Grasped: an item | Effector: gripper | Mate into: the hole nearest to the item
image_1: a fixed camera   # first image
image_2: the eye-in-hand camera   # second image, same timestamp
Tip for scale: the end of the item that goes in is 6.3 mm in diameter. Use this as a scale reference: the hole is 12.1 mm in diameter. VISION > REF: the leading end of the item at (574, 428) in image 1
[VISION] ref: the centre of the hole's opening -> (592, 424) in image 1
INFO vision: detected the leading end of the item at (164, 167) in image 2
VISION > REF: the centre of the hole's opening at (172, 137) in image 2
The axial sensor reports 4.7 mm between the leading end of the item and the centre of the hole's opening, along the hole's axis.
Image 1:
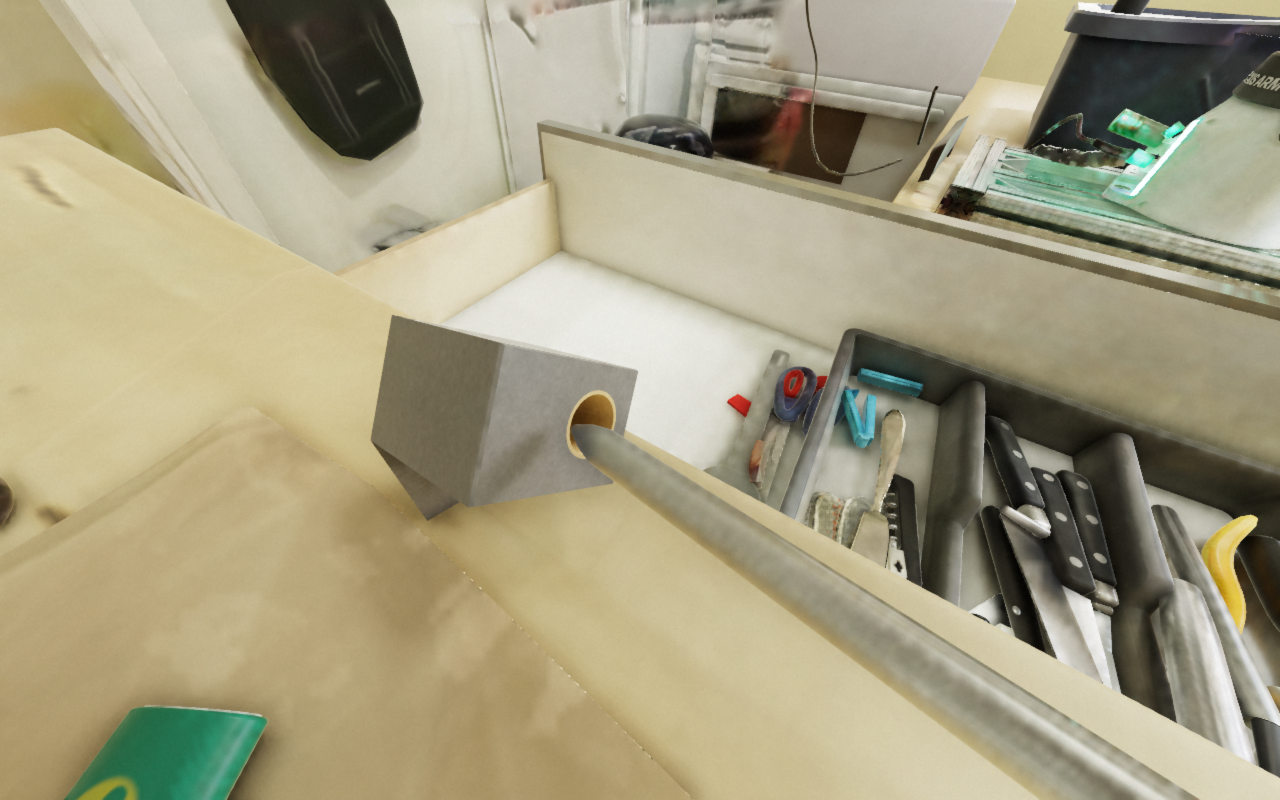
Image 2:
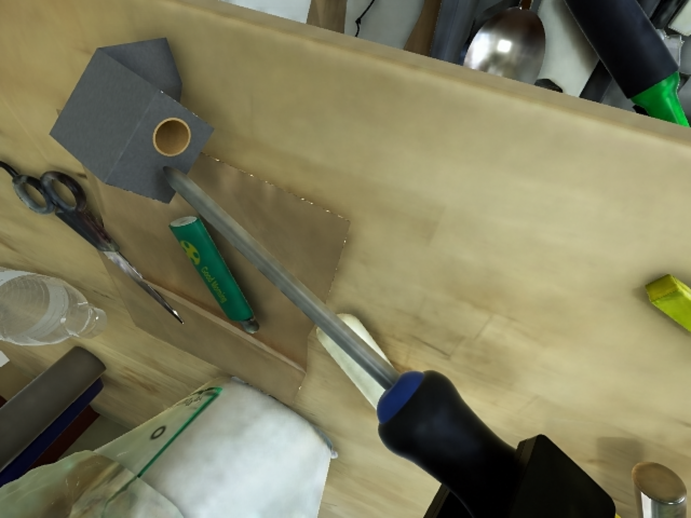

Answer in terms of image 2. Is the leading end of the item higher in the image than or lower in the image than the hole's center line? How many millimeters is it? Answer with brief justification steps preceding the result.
Leading end at (164, 167), hole at (172, 137)
Gap along the axis ≈ 4.7 mm
Pushed straight in, it lands at (156, 161)
Its miss has a component of 28.5 px toward the bottom of the picture
Scale that way ≈ 2.92 px/mm
Offset = 28.5 / 2.92 = 9.8 mm
Final answer: lower, 9.8 mm

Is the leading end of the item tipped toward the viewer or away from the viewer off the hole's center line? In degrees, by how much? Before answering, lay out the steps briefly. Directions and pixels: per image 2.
If it were straight, the item would be seen about 41° from end-on
It's seen about 50° from end-on
Its tail end leans 50 - 41 = 9° away from the viewer, so its leading end points toward the viewer
Final answer: toward, 9 deg
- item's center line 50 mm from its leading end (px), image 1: (892, 642)
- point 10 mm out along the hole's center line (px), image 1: (632, 439)
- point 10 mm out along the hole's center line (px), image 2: (190, 150)
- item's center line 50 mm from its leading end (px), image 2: (266, 264)
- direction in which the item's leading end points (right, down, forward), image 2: [-0.73, -0.65, 0.19]
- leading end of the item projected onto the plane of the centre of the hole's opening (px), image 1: (555, 421)
